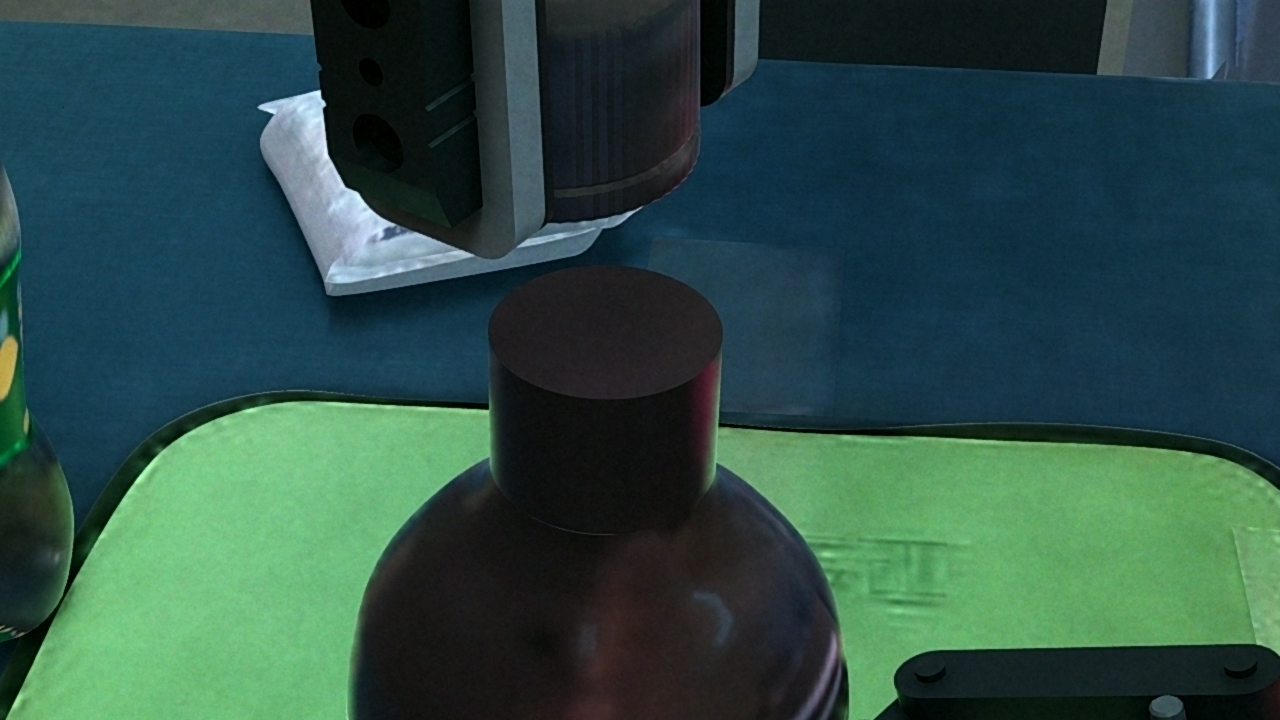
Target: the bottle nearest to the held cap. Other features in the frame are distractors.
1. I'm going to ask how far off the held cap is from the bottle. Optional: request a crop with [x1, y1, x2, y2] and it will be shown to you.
[230, 30, 920, 720]
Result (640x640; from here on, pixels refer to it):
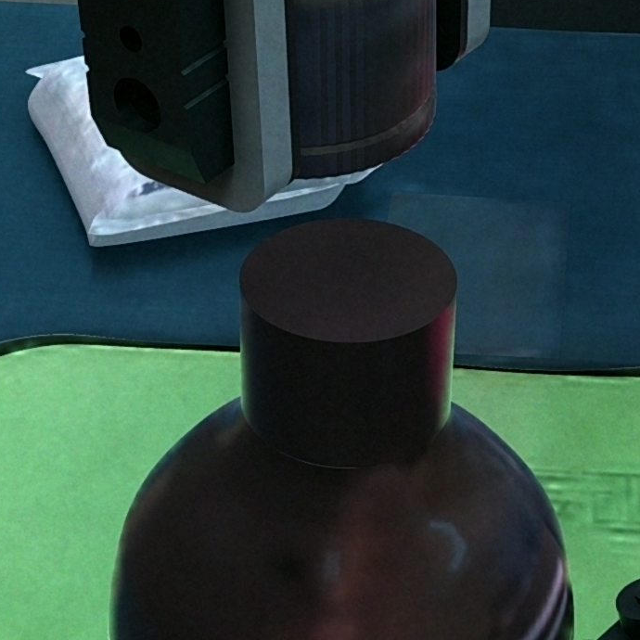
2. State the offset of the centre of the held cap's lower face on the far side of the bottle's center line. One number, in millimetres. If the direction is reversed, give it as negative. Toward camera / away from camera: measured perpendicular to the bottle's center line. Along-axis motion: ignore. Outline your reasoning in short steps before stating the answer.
Leading end at (298, 110), bottle at (348, 277)
Gap along the axis ≈ 25.4 mm
Pushed straight on, it lands at (301, 284)
Its miss has a component of 6.8 px towards the camera
Scale that way ≈ 4.47 px/mm
Offset = 6.8 / 4.47 = 1.5 mm
Answer: -1.5
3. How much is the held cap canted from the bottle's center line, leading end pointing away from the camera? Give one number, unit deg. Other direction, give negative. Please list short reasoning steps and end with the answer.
If it were straight, the held cap would be seen about 60° from end-on
It's seen about 59° from end-on
Its back end leans 60 - 59 = 1° towards the camera, so its leading end points away from the camera
Answer: 1
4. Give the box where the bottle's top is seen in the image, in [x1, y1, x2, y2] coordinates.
[238, 217, 456, 341]
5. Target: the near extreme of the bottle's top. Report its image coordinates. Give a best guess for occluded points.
(349, 342)
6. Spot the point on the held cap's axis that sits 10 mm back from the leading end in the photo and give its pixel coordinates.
(297, 36)
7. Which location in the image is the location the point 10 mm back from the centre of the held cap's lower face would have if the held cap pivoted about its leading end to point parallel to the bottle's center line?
(298, 36)
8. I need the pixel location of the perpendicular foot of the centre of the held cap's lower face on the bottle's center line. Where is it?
(348, 103)
